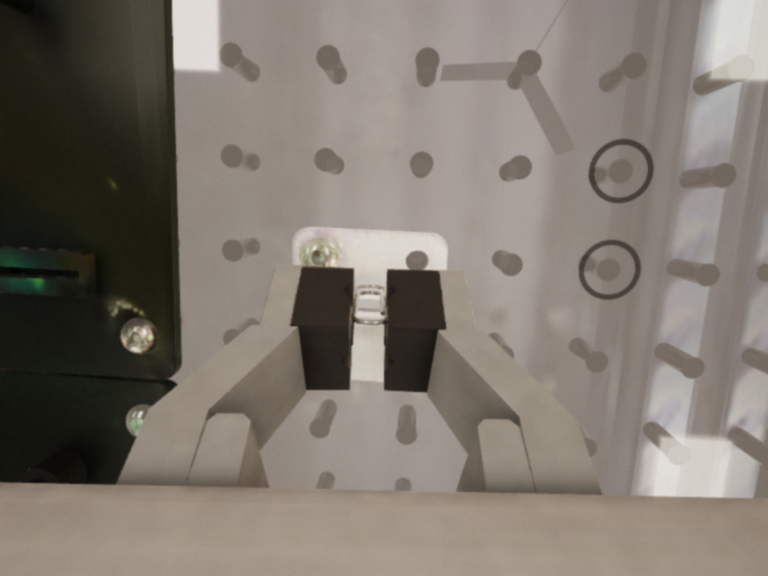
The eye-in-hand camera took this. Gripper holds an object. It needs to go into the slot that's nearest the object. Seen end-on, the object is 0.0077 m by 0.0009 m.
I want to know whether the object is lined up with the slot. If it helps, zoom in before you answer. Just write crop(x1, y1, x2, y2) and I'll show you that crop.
crop(310, 220, 440, 350)
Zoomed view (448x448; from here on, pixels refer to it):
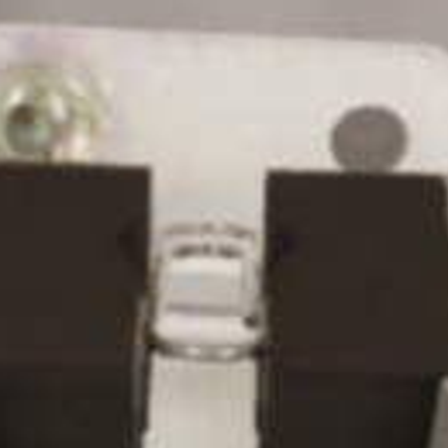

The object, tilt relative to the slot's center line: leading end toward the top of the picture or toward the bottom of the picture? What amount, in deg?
up, 1°

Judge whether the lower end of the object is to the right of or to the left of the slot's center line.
right

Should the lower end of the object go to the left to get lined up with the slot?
yes

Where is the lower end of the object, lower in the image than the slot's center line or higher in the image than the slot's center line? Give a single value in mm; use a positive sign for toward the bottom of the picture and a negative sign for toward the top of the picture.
-7.2

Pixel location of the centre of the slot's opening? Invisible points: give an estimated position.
x=184, y=318

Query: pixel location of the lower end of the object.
x=208, y=227

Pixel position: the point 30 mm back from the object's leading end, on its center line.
x=202, y=332

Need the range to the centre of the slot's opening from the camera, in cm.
11.7 cm

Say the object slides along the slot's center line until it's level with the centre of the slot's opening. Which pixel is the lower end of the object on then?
x=212, y=220
